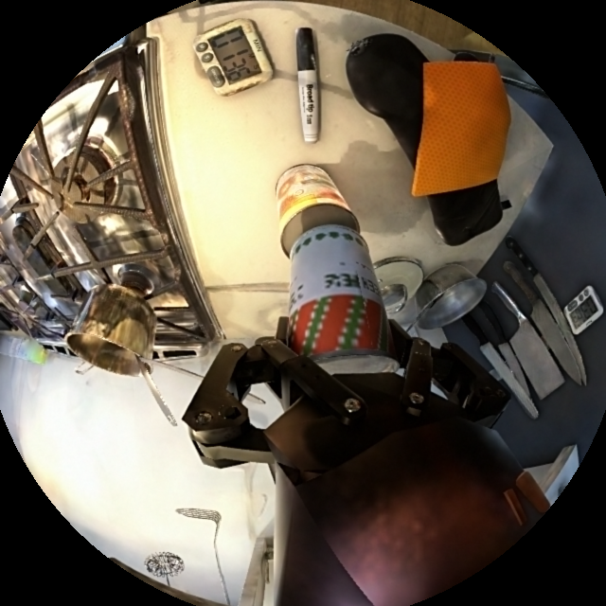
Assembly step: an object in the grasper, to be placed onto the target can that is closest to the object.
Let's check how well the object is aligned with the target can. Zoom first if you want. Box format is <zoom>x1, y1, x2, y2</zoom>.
<zoom>180, 170, 440, 430</zoom>
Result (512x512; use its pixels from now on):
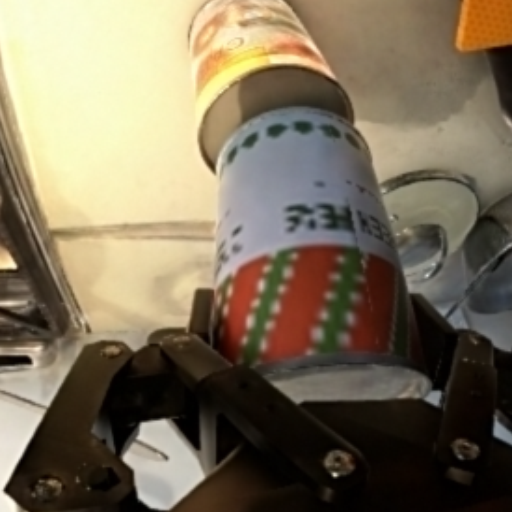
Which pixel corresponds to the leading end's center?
[294, 171]
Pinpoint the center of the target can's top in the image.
[278, 136]
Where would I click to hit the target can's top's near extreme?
[255, 70]
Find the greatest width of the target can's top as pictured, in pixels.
161 px
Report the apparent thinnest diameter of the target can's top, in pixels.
124 px
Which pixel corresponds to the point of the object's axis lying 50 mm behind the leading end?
[305, 255]
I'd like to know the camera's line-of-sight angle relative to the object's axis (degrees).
42°
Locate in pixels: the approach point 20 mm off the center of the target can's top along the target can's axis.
[287, 163]
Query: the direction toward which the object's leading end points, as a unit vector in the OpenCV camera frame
[0.00, -0.80, 0.60]
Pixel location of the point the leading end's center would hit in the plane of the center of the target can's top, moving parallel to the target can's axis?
[290, 159]
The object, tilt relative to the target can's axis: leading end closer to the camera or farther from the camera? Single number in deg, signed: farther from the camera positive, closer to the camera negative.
3
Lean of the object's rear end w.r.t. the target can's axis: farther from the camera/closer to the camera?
Closer
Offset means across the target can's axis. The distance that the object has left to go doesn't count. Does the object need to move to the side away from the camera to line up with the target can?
No
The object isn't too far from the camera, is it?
Yes, it is.
